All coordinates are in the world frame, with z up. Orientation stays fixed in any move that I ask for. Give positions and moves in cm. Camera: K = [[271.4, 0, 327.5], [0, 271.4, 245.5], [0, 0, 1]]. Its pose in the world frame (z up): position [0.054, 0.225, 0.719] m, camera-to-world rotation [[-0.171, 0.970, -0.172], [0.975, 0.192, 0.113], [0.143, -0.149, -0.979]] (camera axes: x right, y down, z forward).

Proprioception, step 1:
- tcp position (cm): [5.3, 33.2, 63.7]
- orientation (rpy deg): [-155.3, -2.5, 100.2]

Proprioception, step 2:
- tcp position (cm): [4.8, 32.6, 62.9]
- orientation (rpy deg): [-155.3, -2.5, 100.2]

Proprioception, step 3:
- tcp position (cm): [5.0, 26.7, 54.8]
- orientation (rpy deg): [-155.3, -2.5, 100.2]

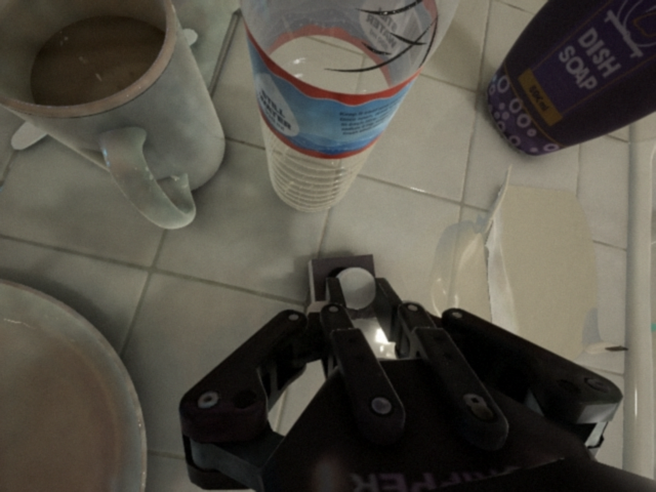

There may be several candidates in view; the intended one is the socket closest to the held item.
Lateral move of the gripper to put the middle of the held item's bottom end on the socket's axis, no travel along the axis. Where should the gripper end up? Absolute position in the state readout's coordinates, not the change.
[5.0, 26.2, 54.8]
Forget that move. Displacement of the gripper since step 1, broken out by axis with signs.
[-0.3, -6.5, -8.9]
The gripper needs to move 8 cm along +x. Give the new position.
[13.0, 26.7, 54.8]
